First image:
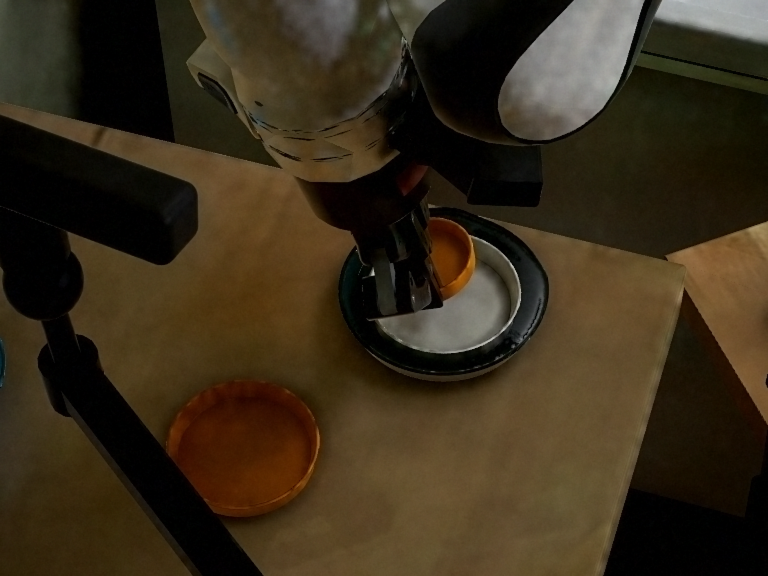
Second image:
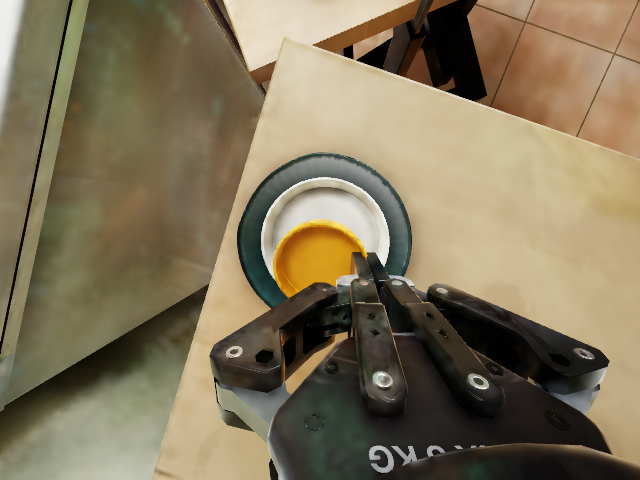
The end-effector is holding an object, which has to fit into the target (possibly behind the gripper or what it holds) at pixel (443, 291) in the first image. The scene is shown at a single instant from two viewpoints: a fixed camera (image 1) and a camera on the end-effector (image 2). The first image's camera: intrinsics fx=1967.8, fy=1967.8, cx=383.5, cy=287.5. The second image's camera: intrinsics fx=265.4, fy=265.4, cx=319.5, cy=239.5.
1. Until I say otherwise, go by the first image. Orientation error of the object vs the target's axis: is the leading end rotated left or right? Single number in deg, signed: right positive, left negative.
13
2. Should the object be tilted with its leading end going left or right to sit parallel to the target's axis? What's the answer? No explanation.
Left
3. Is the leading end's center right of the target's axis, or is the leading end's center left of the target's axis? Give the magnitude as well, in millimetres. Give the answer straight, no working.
Left, 9 mm
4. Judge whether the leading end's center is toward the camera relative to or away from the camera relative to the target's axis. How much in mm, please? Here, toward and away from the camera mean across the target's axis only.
0 mm
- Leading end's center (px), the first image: (428, 267)
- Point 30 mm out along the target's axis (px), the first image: (443, 261)
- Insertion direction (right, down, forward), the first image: [0.02, 0.60, 0.80]
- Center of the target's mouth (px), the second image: (323, 243)
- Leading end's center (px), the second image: (321, 261)
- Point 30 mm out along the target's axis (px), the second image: (322, 249)
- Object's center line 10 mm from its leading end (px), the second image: (320, 268)
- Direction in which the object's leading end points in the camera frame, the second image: [0.08, -0.33, 0.94]
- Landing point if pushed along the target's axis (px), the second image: (322, 255)
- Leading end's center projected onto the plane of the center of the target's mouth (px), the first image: (428, 290)
